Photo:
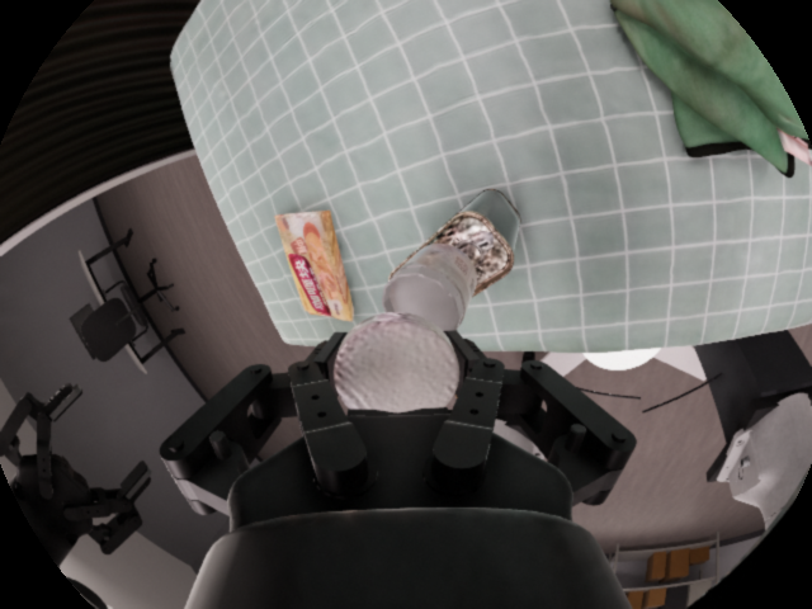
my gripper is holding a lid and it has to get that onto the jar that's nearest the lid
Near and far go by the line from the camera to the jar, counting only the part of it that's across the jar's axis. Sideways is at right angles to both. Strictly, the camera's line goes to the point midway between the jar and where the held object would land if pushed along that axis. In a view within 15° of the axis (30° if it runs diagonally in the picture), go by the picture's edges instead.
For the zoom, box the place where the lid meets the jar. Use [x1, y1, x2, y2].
[230, 220, 490, 480]
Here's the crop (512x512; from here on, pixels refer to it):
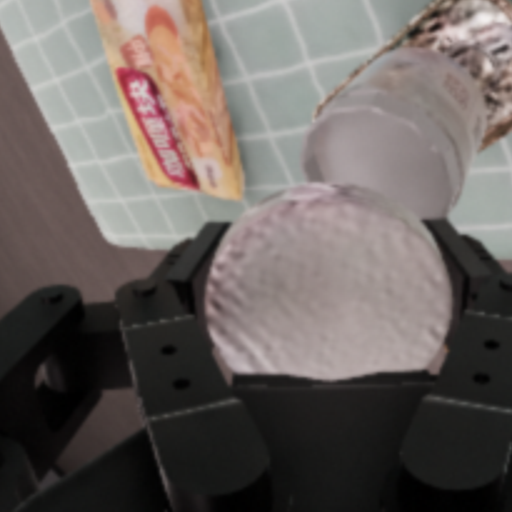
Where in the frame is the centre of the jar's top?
[372, 179]
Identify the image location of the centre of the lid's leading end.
[328, 291]
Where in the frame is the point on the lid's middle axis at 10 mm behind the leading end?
[328, 314]
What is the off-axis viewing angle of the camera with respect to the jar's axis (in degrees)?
41
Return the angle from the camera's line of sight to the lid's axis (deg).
31
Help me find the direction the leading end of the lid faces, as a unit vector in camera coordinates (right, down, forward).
[-0.04, -0.33, 0.94]
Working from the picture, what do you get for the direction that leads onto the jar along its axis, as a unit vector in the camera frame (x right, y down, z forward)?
[0.41, -0.53, 0.74]
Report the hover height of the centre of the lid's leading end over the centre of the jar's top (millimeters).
45.4
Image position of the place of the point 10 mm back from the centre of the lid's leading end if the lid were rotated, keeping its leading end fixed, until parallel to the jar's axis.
[308, 321]
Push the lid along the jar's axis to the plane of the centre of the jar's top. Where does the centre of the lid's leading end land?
[396, 183]
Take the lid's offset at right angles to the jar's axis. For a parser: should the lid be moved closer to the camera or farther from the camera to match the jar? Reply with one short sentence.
It should be moved farther from the camera.
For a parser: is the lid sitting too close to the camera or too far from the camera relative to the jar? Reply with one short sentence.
It is too close to the camera.
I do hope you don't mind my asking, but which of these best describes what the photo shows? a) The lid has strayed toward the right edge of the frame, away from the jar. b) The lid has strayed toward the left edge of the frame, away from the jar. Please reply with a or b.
a
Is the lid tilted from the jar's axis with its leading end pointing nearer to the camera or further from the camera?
Further
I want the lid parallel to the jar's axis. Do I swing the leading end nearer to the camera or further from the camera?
Nearer
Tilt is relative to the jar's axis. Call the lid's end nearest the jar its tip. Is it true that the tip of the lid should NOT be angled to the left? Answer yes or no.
yes
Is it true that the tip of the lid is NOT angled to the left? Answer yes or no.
no
